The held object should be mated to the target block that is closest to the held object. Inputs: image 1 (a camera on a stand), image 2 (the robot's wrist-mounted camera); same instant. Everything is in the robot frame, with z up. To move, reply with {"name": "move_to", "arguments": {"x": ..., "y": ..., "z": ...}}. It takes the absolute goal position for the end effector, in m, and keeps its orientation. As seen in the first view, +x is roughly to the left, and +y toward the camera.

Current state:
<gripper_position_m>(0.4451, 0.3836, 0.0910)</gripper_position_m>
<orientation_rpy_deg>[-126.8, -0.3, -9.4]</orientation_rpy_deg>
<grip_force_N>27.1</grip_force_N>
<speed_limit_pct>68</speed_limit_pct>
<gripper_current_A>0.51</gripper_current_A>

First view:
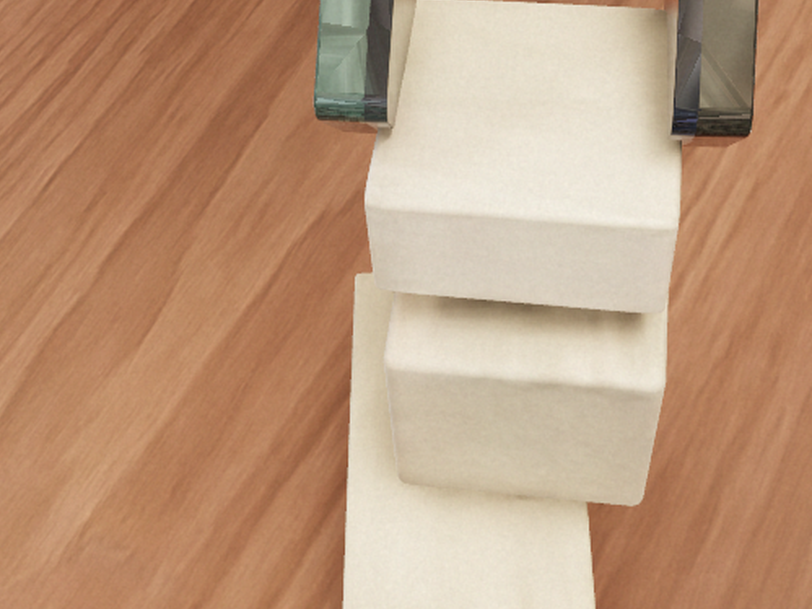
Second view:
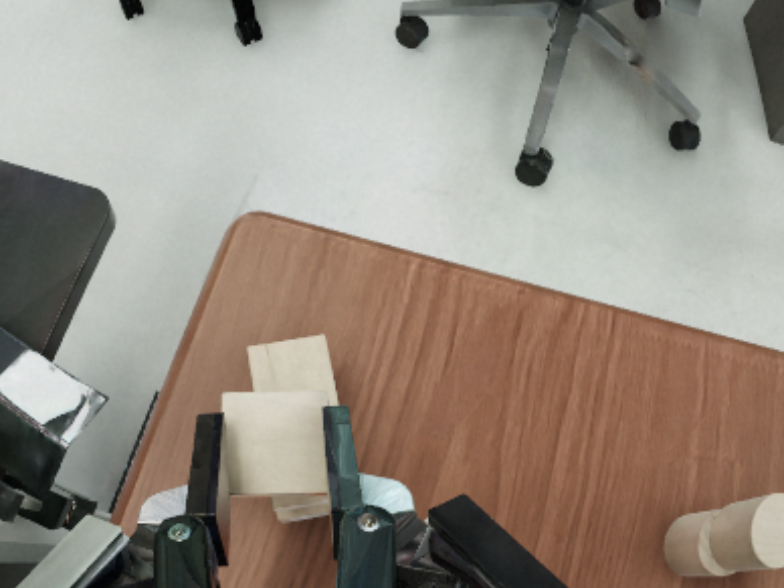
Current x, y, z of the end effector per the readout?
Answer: (0.4451, 0.3836, 0.0910)
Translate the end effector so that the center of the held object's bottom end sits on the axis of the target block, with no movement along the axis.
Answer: {"name": "move_to", "arguments": {"x": 0.4451, "y": 0.3875, "z": 0.0910}}
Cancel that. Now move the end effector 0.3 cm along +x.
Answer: {"name": "move_to", "arguments": {"x": 0.4481, "y": 0.3836, "z": 0.0910}}
